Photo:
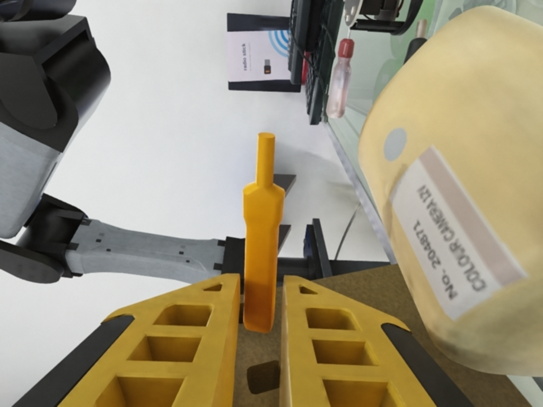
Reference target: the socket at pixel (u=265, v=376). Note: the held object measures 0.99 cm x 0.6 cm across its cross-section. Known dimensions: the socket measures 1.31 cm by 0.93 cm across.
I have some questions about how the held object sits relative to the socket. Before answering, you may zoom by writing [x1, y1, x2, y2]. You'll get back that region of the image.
[180, 197, 390, 407]
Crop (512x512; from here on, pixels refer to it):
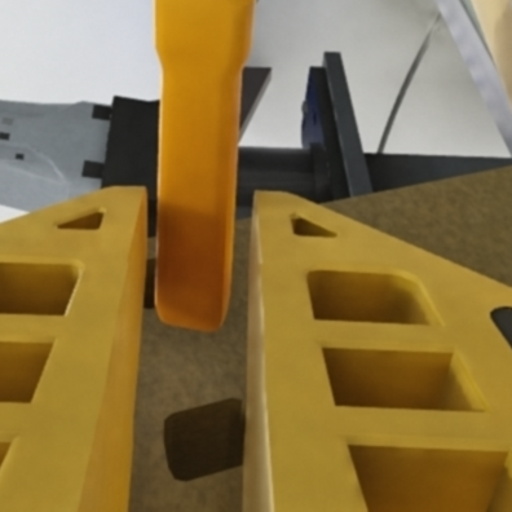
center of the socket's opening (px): x=209, y=437
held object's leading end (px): x=192, y=311
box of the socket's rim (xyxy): [158, 394, 263, 485]
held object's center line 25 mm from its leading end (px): x=196, y=194
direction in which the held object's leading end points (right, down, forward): [-0.05, 0.80, 0.60]
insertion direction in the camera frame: [-0.05, 0.80, 0.60]
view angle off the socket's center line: 23 degrees
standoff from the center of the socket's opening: 16.5 mm
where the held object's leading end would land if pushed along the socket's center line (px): x=190, y=371
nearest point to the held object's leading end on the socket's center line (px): x=214, y=380
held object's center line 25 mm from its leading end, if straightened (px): x=196, y=195

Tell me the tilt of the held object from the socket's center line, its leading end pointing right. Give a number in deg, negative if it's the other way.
0

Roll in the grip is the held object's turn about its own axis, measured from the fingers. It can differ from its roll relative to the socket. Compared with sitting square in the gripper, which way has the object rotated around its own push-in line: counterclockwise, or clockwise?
It has rotated clockwise, by 8 degrees.

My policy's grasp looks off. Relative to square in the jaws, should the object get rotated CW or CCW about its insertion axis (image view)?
CCW

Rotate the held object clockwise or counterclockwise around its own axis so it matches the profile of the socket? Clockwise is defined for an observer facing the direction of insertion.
counterclockwise

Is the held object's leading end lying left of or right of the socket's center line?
left

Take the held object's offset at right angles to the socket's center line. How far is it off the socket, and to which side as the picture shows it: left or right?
3.5 mm to the left

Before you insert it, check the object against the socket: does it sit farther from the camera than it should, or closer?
Farther

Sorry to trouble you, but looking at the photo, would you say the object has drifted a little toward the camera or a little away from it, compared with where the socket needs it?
away

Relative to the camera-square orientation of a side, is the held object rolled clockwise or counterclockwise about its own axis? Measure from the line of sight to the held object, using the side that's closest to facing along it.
clockwise

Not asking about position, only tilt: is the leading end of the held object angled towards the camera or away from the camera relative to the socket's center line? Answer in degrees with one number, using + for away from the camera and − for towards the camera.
0

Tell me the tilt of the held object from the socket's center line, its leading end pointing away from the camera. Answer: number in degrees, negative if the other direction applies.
0
